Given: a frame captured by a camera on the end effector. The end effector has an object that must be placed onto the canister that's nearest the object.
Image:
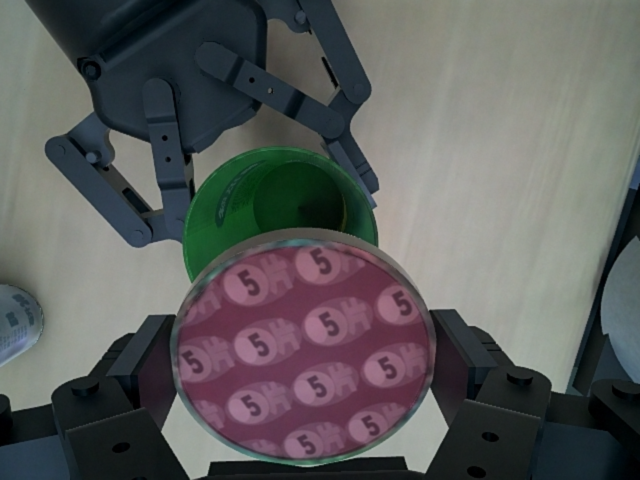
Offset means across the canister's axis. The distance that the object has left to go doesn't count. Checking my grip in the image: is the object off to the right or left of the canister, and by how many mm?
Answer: Right, 8.0 mm

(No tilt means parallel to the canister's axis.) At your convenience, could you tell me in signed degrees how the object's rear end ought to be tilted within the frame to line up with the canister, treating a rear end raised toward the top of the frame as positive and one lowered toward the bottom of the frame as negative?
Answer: +14°

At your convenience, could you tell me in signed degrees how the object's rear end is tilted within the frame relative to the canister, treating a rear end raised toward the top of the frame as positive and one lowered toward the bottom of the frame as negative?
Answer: -14°

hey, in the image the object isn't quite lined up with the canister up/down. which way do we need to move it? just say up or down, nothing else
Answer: up

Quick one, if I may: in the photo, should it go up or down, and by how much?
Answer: Up, 23.1 mm

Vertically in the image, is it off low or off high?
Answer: Low
